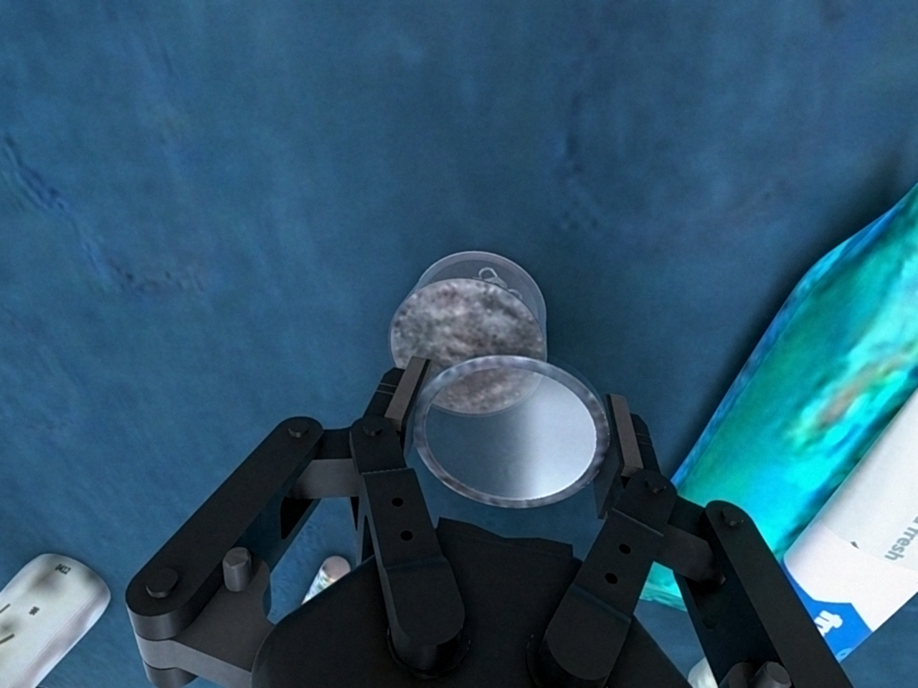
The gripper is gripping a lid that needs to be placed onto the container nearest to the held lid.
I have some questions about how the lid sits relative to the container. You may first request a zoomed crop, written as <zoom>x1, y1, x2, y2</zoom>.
<zoom>350, 140, 870, 660</zoom>
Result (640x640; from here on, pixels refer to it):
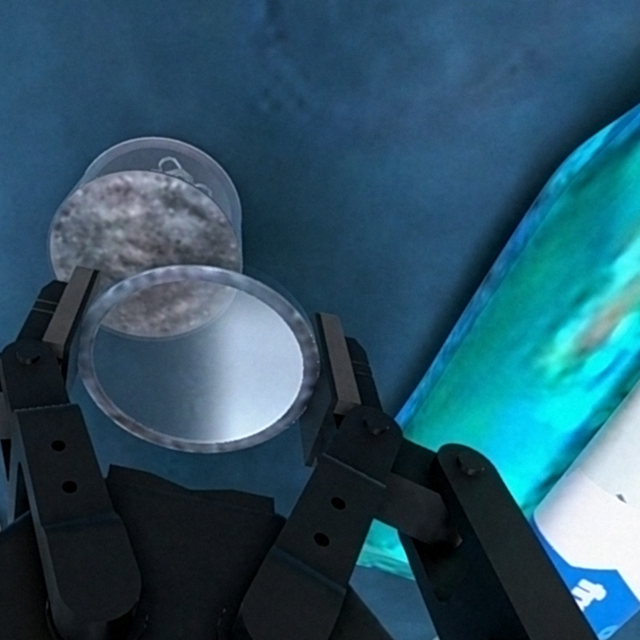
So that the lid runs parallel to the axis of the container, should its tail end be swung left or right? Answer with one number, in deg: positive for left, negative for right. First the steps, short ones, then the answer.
Leading end at [196, 353]
10 mm back along its center line: [193, 379]
If it were straight, that would be at [192, 378]
The difference has a component of 1.1 px right
At about 4.1 px/mm, that's 1.1 / 4.1 = 0.3 mm
Its tail end leans asin(0.3 / 10) = 2° that way, so its leading end points left
Answer: +2
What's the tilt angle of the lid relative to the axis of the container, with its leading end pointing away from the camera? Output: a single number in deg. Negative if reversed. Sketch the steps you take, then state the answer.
Leading end at [196, 353]
10 mm back along its center line: [193, 379]
If it were straight, that would be at [192, 378]
The difference has a component of 0.5 px farther from the camera
At about 3.11 px/mm, that's 0.5 / 3.11 = 0.2 mm
Its tail end leans asin(0.2 / 10) = 1° that way, so its leading end points closer to the camera
Answer: -1
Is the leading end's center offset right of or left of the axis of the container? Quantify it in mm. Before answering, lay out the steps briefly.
Leading end at [196, 353], container at [143, 259]
Gap along the axis ≈ 30.2 mm
Pushed straight on, it lands at [205, 289]
Its miss has a component of 67.6 px right
Scale that way ≈ 3.38 px/mm
Offset = 67.6 / 3.38 = 20.0 mm
Answer: 20.0 mm right
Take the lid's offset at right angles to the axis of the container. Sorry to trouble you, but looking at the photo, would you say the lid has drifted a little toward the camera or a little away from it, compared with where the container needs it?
away
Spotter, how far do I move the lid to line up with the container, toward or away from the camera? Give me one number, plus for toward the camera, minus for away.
+5.1 mm
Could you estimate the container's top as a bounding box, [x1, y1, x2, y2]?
[47, 168, 243, 339]
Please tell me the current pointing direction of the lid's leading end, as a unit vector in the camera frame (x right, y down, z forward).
[0.15, -0.51, 0.84]
